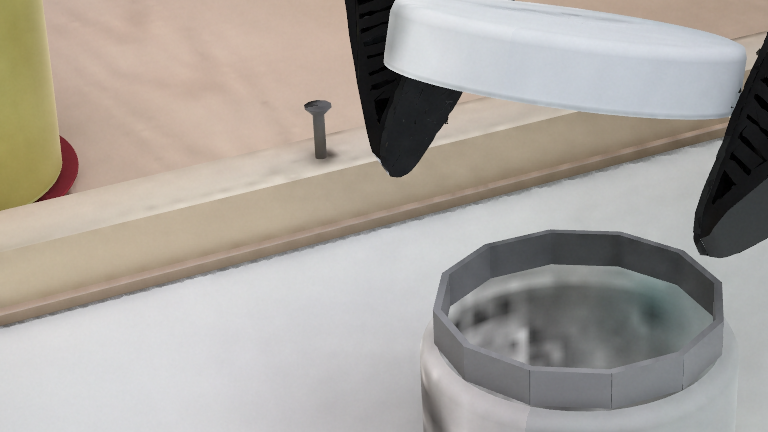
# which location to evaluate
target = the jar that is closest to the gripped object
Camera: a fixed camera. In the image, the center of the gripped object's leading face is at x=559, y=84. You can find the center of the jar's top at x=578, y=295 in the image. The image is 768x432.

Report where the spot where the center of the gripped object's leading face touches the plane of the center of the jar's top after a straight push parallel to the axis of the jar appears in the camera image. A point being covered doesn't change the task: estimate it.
x=558, y=310

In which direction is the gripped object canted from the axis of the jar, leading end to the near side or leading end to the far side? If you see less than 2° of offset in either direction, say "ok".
near side

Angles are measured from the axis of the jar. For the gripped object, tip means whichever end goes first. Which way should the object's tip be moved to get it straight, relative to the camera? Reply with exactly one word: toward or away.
away

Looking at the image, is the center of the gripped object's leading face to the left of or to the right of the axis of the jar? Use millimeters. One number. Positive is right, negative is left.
-4

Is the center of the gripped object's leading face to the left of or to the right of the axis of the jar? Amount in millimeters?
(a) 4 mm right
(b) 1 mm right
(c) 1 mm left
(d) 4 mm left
d

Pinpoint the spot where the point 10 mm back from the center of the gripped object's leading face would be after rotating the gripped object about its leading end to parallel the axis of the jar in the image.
x=559, y=28

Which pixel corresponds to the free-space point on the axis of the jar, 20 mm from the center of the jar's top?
x=579, y=197

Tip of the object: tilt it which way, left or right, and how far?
8° to the right

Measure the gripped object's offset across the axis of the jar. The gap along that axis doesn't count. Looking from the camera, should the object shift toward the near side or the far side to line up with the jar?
Far side

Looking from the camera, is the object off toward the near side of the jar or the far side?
Near side

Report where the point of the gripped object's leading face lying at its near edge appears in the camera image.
x=566, y=109

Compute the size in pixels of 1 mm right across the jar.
5.6
